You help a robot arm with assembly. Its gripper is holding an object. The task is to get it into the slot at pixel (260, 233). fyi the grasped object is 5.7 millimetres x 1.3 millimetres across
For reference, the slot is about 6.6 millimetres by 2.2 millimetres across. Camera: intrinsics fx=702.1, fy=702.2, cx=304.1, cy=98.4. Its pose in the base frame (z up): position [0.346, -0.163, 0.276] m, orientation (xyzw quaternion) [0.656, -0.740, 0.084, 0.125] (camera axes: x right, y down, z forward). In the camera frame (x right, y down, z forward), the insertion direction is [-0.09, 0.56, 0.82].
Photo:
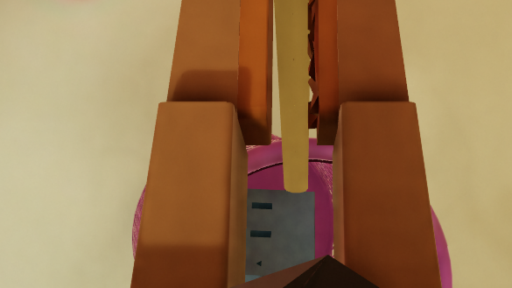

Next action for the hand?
Tilt the object's back end 5° right and 4° to the far side, pivoting on its leading end. Move the object 8.0 mm left and 10.6 mm to the far side. Then guide it straight in.
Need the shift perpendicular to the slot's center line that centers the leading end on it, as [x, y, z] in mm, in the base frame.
[9.9, 3.5, -8.0]
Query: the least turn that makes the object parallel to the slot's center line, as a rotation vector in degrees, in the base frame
[5, 2, -4]
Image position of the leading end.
(296, 190)
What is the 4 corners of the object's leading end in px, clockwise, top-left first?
(286, 187), (306, 188), (306, 193), (286, 192)
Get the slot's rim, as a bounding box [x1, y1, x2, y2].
[250, 230, 271, 237]
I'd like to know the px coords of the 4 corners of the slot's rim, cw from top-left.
(250, 230), (271, 231), (271, 237), (250, 236)
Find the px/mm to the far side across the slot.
3.0
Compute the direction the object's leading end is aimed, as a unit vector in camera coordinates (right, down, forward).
[0.00, 0.52, 0.86]
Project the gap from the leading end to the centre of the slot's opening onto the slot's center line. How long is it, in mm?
53.1 mm
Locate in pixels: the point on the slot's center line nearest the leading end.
(269, 148)
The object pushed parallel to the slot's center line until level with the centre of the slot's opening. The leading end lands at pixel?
(281, 269)
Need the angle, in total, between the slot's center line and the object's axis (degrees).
6°
